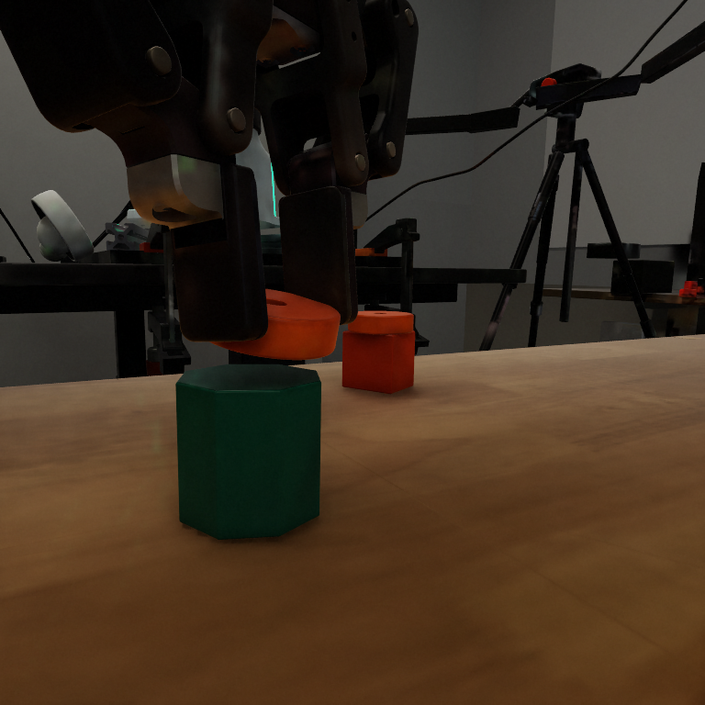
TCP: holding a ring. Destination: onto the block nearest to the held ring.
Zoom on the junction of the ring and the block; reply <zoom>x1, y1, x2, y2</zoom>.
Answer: <zoom>90, 200, 420, 530</zoom>
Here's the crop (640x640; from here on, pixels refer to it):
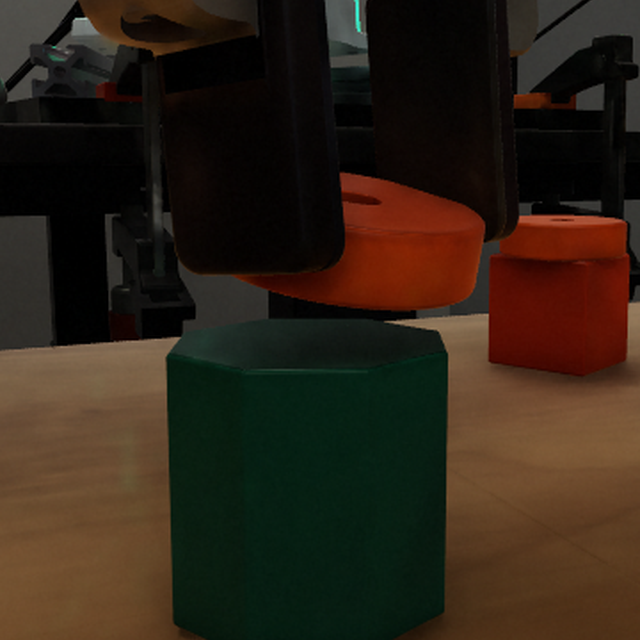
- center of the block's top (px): (310, 340)
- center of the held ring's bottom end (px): (341, 268)
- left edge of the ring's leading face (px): (202, 248)
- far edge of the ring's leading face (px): (342, 236)
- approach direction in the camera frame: [-0.02, 0.99, 0.15]
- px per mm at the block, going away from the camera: 1.4
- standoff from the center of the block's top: 10.4 mm
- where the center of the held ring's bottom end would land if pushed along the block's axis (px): (341, 343)
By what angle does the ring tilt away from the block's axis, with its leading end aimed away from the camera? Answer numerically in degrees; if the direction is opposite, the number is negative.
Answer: +8
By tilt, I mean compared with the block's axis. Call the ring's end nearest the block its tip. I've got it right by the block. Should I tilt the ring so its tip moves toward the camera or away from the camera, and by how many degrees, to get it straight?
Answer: Tip toward the camera, 8°
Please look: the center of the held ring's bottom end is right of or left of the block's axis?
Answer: right
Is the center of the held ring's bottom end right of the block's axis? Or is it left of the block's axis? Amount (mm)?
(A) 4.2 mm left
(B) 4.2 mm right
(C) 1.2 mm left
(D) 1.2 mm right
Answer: B
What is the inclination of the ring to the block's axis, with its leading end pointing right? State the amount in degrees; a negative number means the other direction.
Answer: -8
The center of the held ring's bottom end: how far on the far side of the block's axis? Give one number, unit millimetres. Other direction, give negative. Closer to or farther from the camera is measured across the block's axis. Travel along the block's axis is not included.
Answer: -2.1
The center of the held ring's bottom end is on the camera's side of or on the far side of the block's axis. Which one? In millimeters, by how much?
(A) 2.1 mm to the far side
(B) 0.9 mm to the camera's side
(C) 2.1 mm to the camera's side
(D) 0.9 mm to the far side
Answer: C
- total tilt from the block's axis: 12°
